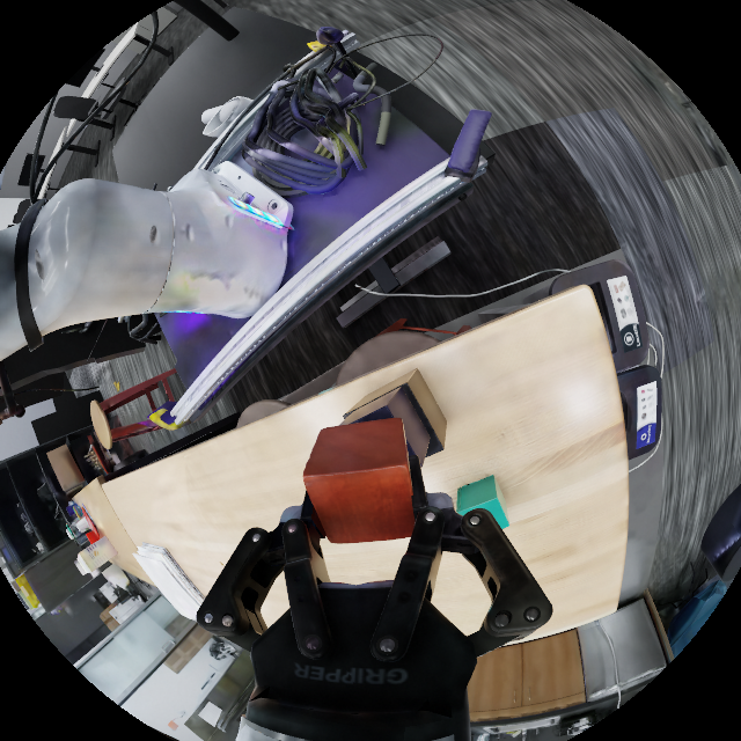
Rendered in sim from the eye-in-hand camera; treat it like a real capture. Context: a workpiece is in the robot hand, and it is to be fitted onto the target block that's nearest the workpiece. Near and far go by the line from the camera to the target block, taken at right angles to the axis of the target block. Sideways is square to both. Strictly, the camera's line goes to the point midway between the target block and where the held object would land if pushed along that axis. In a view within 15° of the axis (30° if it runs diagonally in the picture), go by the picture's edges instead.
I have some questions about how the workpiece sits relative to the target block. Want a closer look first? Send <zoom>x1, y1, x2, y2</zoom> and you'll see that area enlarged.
<zoom>290, 320, 490, 520</zoom>
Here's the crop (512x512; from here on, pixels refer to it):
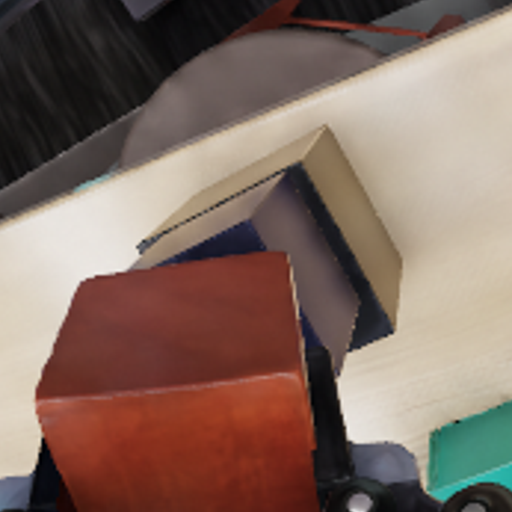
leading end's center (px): [202, 350]
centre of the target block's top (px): [217, 336]
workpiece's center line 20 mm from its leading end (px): [198, 399]
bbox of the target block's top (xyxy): [100, 219, 341, 434]
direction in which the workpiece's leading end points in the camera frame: [0.04, -0.29, 0.95]
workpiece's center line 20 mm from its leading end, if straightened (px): [175, 390]
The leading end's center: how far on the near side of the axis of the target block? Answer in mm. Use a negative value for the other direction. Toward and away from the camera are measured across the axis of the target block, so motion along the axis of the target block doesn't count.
3.1
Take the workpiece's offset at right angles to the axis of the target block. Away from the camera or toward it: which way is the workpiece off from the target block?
toward
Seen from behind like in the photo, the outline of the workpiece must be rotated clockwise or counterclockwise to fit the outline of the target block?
counterclockwise
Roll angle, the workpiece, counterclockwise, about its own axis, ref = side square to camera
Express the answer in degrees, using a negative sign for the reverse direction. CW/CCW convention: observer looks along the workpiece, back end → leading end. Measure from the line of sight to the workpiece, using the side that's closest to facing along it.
15.3
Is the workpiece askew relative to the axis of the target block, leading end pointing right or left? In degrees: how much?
15.3° left
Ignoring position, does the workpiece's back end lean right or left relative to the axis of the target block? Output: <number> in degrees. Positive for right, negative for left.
15.3
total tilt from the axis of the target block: 15.4°
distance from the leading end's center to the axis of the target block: 3.4 mm
